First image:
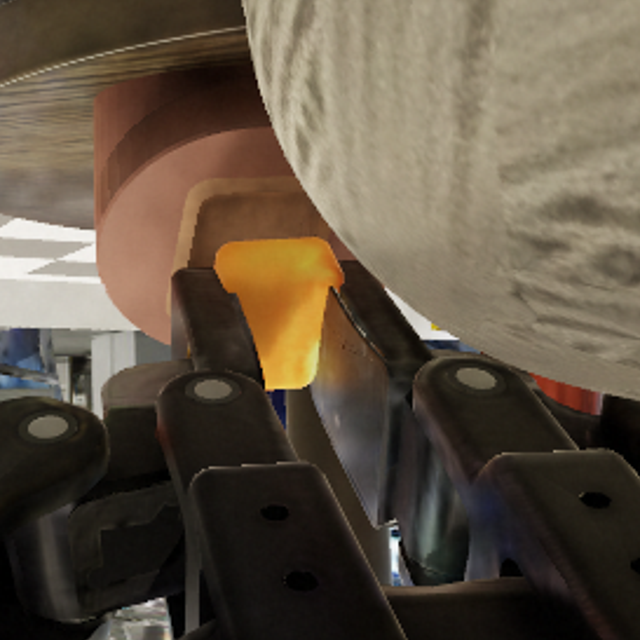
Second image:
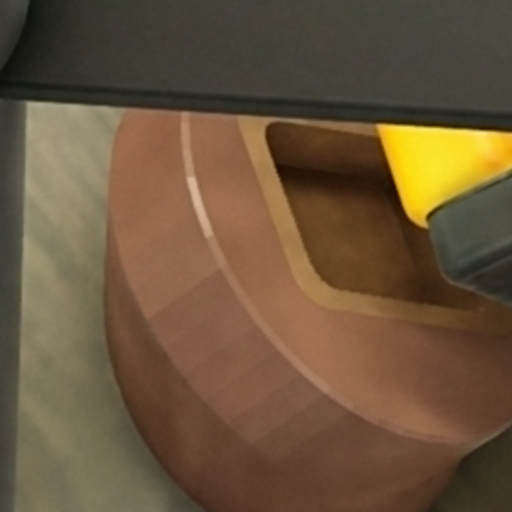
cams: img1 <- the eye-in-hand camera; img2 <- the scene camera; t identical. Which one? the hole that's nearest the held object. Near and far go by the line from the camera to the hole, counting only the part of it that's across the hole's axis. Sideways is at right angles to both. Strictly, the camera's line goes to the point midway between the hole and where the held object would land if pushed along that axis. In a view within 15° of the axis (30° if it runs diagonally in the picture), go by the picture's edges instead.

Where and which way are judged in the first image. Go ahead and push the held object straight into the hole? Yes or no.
No. Tilt the held object's back end 3° to the left and 6° further from the camera, pivoting on its leading end. Then push it straight in.
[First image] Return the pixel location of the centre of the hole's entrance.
(250, 252)
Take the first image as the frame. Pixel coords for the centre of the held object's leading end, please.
(261, 291)
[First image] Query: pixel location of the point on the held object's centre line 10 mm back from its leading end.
(273, 333)
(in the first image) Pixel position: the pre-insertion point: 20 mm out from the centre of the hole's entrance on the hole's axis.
(267, 346)
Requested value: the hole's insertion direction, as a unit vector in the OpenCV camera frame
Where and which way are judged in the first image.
[-0.02, -0.69, 0.73]
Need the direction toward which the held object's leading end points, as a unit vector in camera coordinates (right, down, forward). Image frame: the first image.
[-0.04, -0.60, 0.80]
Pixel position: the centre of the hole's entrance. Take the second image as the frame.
(377, 216)
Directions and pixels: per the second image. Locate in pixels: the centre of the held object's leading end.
(445, 177)
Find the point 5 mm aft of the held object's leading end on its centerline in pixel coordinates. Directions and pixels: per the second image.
(484, 154)
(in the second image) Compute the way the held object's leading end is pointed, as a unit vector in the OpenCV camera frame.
[-0.75, 0.45, 0.49]
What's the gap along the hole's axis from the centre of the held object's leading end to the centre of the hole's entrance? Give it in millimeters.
9.2 mm
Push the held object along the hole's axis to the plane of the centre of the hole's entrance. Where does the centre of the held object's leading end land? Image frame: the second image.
(382, 221)
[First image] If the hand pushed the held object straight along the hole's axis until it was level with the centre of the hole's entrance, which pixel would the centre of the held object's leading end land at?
(253, 250)
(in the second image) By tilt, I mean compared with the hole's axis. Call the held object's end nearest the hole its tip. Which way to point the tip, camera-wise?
Away from the camera.
